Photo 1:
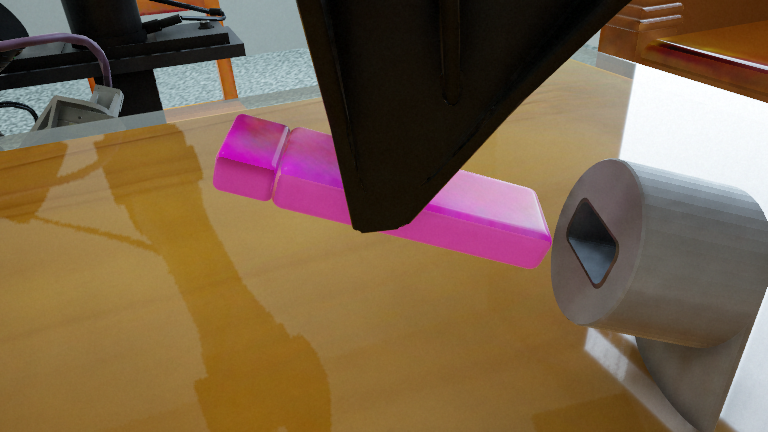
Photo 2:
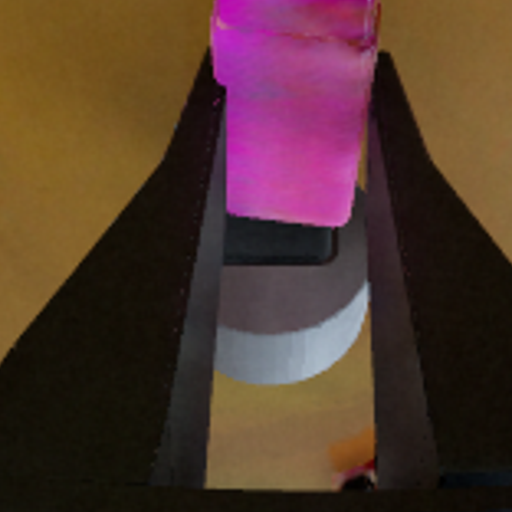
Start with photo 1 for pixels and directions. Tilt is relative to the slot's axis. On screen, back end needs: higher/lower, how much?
Lower, 2°

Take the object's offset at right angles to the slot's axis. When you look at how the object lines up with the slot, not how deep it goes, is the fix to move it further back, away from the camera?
No

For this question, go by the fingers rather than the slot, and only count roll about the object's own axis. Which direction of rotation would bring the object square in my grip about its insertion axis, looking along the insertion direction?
Counterclockwise

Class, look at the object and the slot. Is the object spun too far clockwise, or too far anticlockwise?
clockwise

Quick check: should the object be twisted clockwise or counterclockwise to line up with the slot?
counterclockwise
